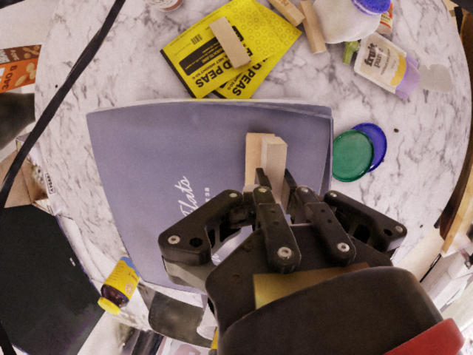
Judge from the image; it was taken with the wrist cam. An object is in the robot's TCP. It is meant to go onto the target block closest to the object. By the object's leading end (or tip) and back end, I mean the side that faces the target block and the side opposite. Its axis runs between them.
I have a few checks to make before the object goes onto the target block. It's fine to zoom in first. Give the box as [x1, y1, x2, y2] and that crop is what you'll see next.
[180, 100, 350, 270]
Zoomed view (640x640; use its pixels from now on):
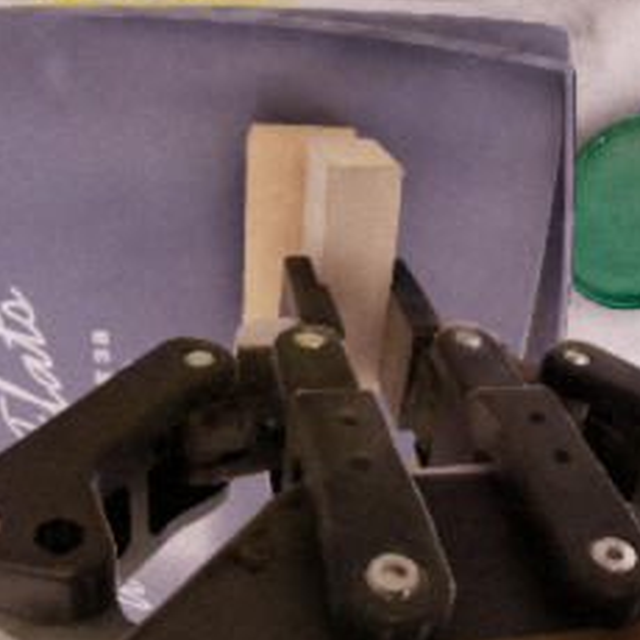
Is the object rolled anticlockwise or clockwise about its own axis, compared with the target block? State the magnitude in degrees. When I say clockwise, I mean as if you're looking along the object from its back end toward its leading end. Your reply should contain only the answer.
Clockwise, 1°
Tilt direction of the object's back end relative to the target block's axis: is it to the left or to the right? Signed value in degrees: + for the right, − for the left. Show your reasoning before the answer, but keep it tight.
Leading end at [330, 296]
20 mm back along its center line: [345, 334]
If it were straight, that would be at [332, 339]
The difference has a component of 13.4 px to the right
At about 4.73 px/mm, that's 13.4 / 4.73 = 2.8 mm
Its back end leans asin(2.8 / 20) = 8° that way, so its leading end points to the left
Answer: 8
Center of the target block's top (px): [295, 289]
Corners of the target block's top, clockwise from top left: [245, 136], [359, 142], [335, 418], [239, 412]
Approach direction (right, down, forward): [0.11, -0.44, 0.89]
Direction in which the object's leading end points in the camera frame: [-0.03, -0.39, 0.92]
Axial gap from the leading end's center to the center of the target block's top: 9.0 mm
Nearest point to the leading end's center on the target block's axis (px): [294, 306]
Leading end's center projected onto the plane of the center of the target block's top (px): [329, 279]
